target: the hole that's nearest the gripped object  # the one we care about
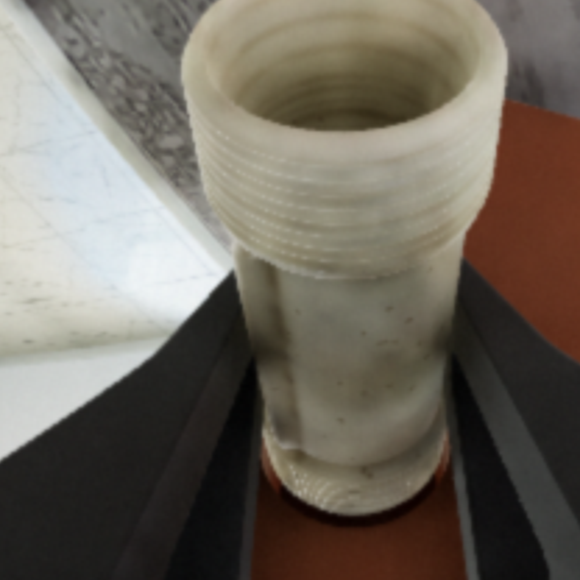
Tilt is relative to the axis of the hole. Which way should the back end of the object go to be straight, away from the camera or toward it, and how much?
Toward the camera, 3 degrees.
